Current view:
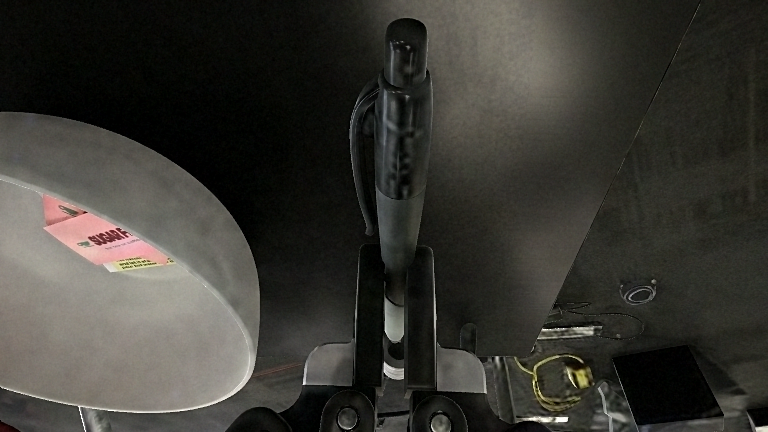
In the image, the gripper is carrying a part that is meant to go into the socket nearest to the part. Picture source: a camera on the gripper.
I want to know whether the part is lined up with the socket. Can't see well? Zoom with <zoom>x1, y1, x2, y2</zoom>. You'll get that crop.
<zoom>360, 300, 460, 400</zoom>
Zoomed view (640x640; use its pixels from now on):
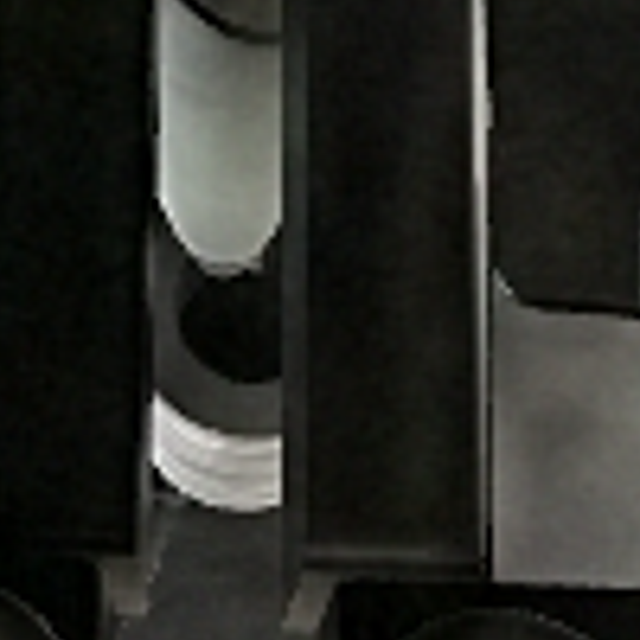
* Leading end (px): (222, 248)
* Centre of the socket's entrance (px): (251, 302)
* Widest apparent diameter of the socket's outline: 161 px
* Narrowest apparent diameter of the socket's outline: 154 px
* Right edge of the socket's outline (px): (329, 302)
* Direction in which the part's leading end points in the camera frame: [0.01, 0.54, 0.84]
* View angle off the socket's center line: 11°
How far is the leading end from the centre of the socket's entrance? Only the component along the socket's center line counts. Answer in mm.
Hard to tell from nearly end-on: roughly 0 to 15 mm. A side view would settle it.
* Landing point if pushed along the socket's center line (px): (221, 268)
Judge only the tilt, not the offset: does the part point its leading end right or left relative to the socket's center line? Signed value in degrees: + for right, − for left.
0
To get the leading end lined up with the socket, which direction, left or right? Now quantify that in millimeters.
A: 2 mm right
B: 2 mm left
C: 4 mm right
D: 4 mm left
A
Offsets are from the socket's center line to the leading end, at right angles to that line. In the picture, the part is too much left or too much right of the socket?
Too much left
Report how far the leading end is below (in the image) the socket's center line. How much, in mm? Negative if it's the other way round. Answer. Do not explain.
-2
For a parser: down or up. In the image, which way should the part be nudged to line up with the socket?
down
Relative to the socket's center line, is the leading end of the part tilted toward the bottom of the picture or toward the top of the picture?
Down
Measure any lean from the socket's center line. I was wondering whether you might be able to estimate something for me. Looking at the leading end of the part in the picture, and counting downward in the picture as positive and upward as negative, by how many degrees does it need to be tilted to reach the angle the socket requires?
-4°
